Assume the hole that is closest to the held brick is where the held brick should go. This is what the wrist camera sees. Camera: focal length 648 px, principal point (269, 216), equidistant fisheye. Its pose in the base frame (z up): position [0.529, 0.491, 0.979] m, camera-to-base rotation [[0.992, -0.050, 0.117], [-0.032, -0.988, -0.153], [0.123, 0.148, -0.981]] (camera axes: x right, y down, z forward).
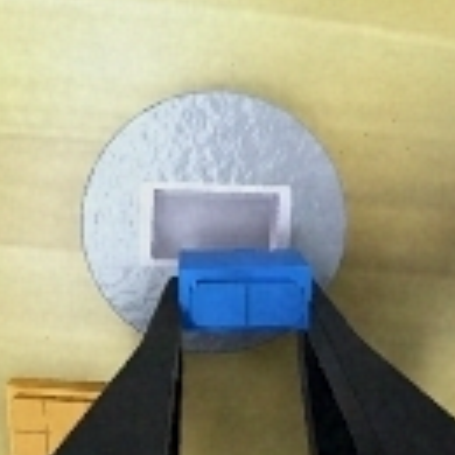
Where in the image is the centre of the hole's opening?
(215, 226)
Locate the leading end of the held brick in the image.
(239, 278)
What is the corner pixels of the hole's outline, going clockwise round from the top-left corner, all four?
(153, 189), (279, 193), (275, 263), (151, 259)
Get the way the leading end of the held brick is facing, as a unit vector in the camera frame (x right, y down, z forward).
[-0.12, -0.17, 0.98]
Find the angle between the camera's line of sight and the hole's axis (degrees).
10°
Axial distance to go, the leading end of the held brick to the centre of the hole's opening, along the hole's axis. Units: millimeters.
Can't tell exactly from nearly end-on: roughly 10 to 30 mm. A side view would settle it.
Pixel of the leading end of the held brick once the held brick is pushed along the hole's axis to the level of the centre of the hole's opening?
(234, 261)
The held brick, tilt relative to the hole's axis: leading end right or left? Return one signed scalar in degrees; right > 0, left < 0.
0
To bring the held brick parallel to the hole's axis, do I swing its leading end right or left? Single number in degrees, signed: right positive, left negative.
0
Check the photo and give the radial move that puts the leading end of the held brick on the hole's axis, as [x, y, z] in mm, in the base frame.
[-5.1, 10.6, 0.0]
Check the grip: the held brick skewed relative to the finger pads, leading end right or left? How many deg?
0°
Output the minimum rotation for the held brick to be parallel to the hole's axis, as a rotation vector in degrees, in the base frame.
[-1, 0, 0]
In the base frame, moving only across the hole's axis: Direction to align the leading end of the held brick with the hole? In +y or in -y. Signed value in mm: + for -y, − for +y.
-10.6
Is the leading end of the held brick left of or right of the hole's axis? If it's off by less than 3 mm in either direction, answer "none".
Right
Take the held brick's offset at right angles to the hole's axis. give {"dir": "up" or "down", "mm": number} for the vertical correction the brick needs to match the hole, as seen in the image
{"dir": "up", "mm": 10.5}
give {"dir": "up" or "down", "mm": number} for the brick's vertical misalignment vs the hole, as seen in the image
{"dir": "down", "mm": 10.5}
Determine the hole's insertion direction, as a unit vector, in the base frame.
[0.00, 0.00, -1.00]
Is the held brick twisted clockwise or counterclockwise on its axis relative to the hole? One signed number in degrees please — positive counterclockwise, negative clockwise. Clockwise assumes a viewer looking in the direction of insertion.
2
